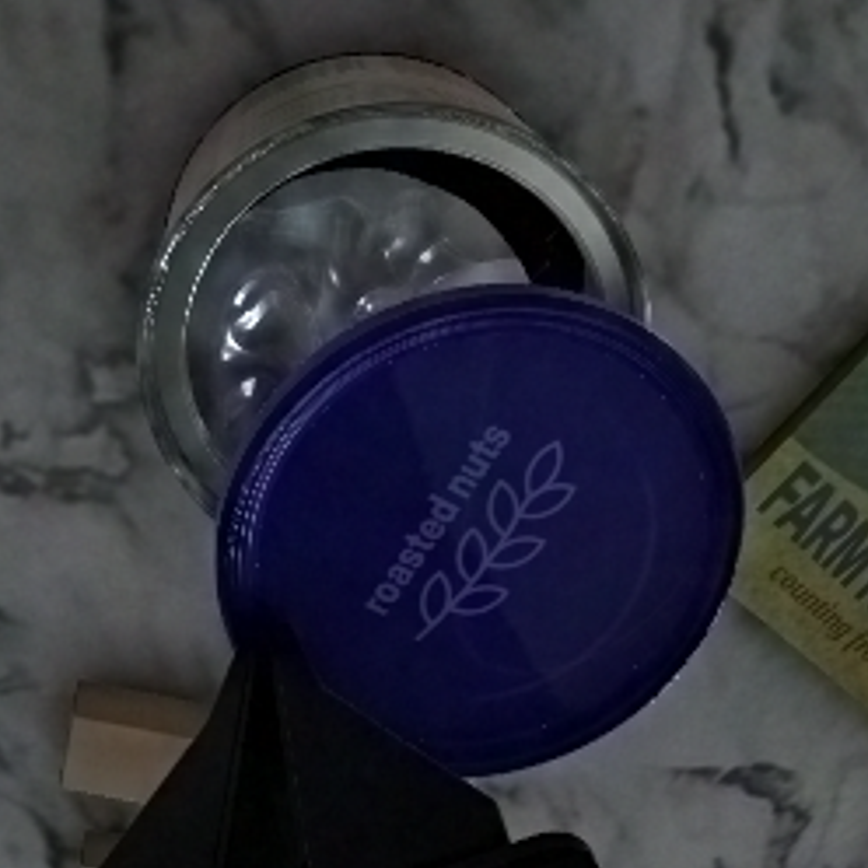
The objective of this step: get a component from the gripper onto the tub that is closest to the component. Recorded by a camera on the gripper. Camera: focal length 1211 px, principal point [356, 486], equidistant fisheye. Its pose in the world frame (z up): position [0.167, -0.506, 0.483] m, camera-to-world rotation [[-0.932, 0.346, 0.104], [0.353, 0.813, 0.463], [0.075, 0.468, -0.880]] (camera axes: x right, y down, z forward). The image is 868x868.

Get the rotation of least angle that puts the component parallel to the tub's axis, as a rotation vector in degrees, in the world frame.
[-2, 4, 0]
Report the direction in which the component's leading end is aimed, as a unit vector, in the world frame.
[0.07, 0.04, -1.00]
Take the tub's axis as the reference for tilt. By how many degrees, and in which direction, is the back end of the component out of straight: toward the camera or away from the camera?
2.4°, toward the camera
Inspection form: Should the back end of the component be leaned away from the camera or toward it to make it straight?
The back end should be leaned 2.4° away from the camera.
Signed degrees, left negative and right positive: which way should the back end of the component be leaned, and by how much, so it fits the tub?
-4.1°
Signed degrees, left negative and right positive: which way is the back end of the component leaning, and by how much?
+4.1°
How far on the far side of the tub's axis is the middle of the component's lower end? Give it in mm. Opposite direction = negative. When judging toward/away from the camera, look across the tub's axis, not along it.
29.0
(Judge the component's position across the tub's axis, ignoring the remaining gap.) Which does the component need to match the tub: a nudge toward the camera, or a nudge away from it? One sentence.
It needs a nudge toward the camera.
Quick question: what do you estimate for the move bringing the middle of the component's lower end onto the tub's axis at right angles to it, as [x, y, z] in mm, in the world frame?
[2.5, -29.2, 0.0]
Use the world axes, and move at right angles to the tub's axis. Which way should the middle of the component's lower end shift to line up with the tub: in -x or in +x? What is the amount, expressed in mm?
2.5 mm +x
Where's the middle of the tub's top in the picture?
[399, 361]
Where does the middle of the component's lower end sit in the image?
[483, 543]
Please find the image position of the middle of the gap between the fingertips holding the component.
[279, 661]
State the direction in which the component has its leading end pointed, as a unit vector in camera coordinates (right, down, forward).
[-0.13, -0.41, 0.90]
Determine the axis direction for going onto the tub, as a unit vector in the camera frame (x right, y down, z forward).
[-0.08, -0.47, 0.88]
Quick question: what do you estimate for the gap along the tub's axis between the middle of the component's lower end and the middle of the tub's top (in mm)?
13.9
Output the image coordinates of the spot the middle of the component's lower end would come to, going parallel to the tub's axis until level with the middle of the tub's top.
[470, 502]
